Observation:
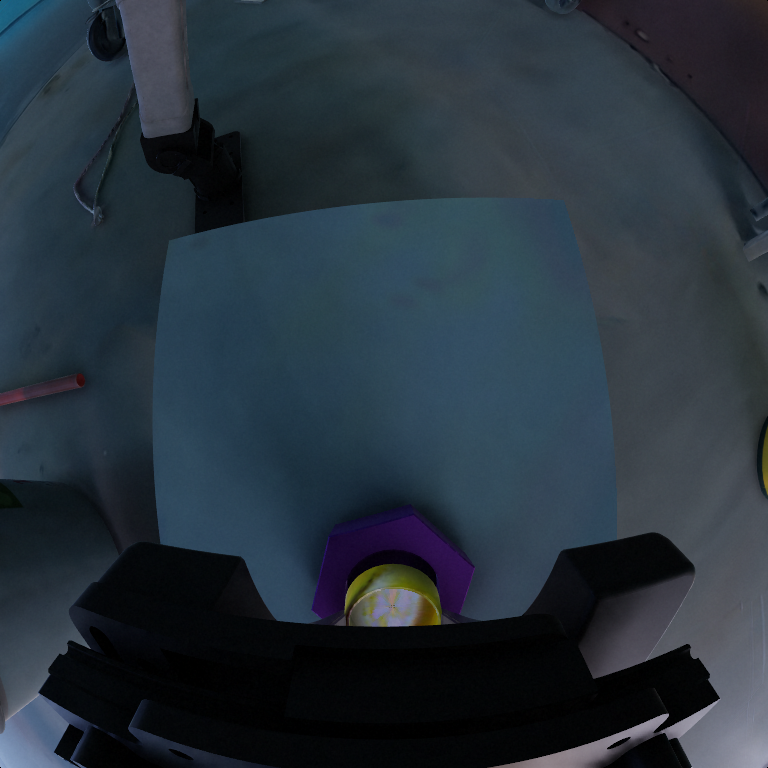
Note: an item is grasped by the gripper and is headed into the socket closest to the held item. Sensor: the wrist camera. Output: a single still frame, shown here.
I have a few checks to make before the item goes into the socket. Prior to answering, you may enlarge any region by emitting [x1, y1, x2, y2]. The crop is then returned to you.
[310, 530, 460, 680]
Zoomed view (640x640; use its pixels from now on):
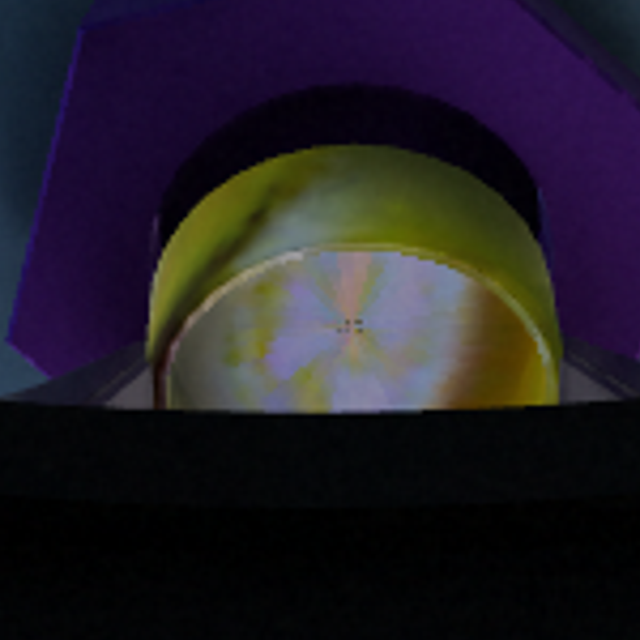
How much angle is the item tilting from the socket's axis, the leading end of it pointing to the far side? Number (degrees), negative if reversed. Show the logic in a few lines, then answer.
If it were straight, the item would be seen about 26° from end-on
It's seen about 30° from end-on
Its tail end leans 30 - 26 = 4° to the far side, so its leading end points to the near side
=> -4
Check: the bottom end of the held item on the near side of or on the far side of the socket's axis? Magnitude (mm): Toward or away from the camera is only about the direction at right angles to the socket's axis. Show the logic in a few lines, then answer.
Leading end at [351, 313], socket at [351, 268]
Gap along the axis ≈ 4.3 mm
Pushed straight in, it lands at [350, 295]
Its miss has a component of 27.7 px to the far side
Scale that way ≈ 8.77 px/mm
Offset = 27.7 / 8.77 = 3.2 mm
=> far side, 3.2 mm
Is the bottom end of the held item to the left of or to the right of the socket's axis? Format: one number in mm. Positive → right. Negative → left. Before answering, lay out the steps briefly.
Leading end at [351, 313], socket at [351, 268]
Gap along the axis ≈ 4.3 mm
Pushed straight in, it lands at [350, 295]
Its miss has a component of 2.5 px left
Scale that way ≈ 10.17 px/mm
Offset = 2.5 / 10.17 = 0.2 mm
=> -0.2
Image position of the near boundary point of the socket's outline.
[343, 82]
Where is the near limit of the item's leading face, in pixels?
[343, 139]
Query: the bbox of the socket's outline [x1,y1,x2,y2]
[149, 83, 552, 435]
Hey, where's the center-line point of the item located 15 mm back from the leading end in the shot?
[355, 393]
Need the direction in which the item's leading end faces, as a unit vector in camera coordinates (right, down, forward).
[-0.01, 0.06, 1.00]
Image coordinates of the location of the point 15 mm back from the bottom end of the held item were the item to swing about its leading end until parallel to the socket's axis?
[354, 383]
